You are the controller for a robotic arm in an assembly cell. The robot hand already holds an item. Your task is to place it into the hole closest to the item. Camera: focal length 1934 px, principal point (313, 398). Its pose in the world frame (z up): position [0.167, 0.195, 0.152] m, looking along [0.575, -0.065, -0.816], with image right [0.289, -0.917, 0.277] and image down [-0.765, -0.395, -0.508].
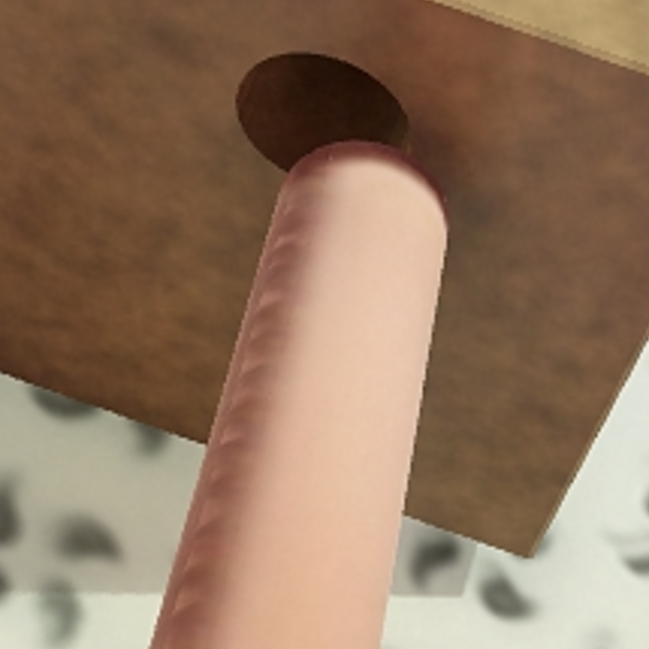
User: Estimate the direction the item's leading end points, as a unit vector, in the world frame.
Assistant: [0.96, 0.07, -0.26]
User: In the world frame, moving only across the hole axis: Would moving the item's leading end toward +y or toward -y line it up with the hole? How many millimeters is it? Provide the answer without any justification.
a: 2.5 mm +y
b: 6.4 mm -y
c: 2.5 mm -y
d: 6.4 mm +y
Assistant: d
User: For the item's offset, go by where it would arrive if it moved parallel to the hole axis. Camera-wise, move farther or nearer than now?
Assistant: Nearer
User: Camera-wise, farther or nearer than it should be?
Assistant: Farther
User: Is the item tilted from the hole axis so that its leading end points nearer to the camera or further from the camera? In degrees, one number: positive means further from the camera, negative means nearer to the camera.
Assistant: +15
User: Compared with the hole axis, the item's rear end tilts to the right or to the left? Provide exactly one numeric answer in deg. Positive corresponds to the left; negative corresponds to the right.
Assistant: -5
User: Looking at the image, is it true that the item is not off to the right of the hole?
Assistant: No
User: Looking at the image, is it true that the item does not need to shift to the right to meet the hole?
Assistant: Yes
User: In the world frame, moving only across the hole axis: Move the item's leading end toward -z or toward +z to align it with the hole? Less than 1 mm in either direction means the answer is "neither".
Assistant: +z
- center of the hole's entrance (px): (323, 123)
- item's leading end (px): (363, 214)
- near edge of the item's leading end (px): (389, 145)
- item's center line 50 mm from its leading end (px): (271, 620)
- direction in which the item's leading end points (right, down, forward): [0.15, -0.64, 0.76]
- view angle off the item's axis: 35°
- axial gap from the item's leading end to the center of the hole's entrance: 5.6 mm
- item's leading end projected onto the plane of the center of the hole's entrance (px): (380, 170)
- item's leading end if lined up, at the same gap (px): (304, 167)
